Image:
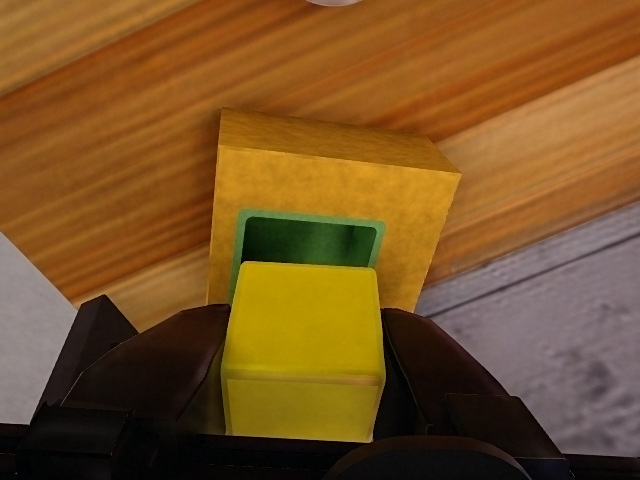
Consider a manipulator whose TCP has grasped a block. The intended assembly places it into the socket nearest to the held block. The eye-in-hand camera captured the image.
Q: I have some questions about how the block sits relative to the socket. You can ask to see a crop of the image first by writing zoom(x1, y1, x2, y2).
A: zoom(160, 150, 490, 480)
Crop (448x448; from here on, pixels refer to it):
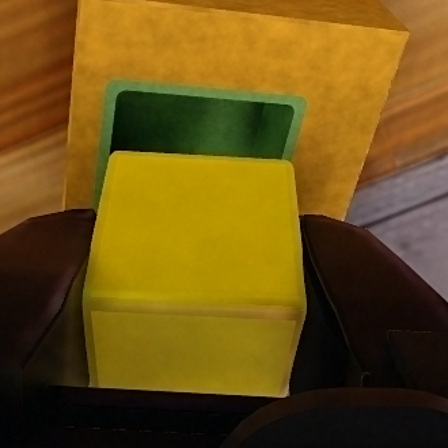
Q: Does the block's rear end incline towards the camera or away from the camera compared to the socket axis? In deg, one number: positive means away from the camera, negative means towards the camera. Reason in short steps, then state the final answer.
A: Leading end at [198, 210]
20 mm back along its center line: [193, 306]
If it were straight, that would be at [214, 293]
The difference has a component of 10.4 px away from the camera
At about 4.58 px/mm, that's 10.4 / 4.58 = 2.3 mm
Its rear end leans asin(2.3 / 20) = 7° that way, so its leading end points towards the camera
So: 7
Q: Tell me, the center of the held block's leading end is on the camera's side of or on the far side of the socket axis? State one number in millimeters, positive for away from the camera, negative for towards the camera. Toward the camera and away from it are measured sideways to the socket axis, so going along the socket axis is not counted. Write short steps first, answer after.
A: Leading end at [198, 210], socket at [195, 169]
Gap along the axis ≈ 9.2 mm
Pushed straight in, it lands at [192, 179]
Its miss has a component of 9.2 px away from the camera
Scale that way ≈ 4.26 px/mm
Offset = 9.2 / 4.26 = 2.2 mm
So: 2.2
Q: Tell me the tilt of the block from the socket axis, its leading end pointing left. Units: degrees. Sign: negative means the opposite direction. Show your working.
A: Leading end at [198, 210]
20 mm back along its center line: [193, 306]
If it were straight, that would be at [214, 293]
The difference has a component of 22.6 px left
At about 6.55 px/mm, that's 22.6 / 6.55 = 3.5 mm
Its rear end leans asin(3.5 / 20) = 10° that way, so its leading end points right
So: -10
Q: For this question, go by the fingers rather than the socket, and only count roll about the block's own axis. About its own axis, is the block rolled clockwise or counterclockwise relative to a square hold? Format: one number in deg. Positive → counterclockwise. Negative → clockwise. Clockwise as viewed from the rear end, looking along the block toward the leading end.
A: 1
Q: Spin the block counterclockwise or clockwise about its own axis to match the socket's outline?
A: clockwise
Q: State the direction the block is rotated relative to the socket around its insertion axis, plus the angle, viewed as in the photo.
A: counterclockwise, 7°
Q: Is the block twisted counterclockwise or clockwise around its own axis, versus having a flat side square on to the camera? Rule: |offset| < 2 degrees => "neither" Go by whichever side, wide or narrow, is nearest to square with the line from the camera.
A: neither
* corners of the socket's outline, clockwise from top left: [117, 89], [296, 105], [260, 236], [100, 229]
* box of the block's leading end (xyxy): [110, 145, 293, 265]
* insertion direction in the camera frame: [-0.14, -0.52, 0.84]
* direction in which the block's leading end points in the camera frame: [0.02, -0.64, 0.77]
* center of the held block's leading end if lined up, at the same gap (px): [201, 200]
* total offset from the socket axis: 2.3 mm
